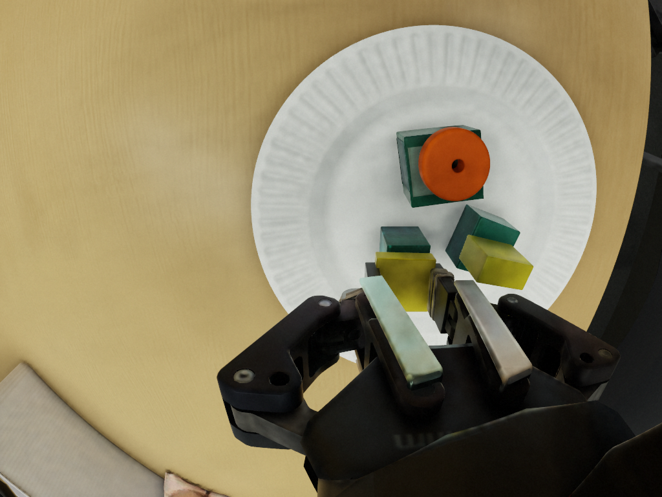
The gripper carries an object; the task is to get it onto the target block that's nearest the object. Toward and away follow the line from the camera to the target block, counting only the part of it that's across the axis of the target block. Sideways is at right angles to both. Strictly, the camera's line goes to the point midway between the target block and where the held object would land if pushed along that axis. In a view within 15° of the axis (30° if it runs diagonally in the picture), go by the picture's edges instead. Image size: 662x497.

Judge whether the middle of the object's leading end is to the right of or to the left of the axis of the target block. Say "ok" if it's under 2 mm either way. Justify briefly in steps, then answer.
Leading end at (401, 278), target block at (406, 274)
Gap along the axis ≈ 2.8 mm
Pushed straight on, it lands at (400, 276)
Its miss has a component of 6.5 px left
Scale that way ≈ 1.79 px/mm
Offset = 6.5 / 1.79 = 3.6 mm
=> left
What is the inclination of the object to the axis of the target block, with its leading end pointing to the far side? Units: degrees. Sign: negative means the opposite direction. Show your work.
If it were straight, the object would be seen about 33° from end-on
It's seen about 28° from end-on
Its rear end leans 33 - 28 = 5° to the near side, so its leading end points to the far side
=> 5
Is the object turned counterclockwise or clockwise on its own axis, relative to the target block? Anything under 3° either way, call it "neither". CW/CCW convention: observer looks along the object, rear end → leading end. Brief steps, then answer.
Across its leading end, its midline runs from (373, 278) to (428, 279)
Matched to the target block, that would run from (373, 278) to (428, 278)
So it's rolled about 2° clockwise
=> neither
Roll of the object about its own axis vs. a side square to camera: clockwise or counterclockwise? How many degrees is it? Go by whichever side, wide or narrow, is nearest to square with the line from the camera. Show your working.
Across its leading end, its midline runs from (373, 278) to (428, 279)
Square to the camera, that would run from (374, 288) to (427, 268)
So it's rolled about 24° clockwise
=> clockwise, 24°
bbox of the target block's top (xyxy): [383, 245, 431, 301]
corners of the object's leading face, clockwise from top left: (375, 251), (432, 252), (424, 303), (371, 303)
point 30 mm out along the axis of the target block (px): (418, 306)
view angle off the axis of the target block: 33°
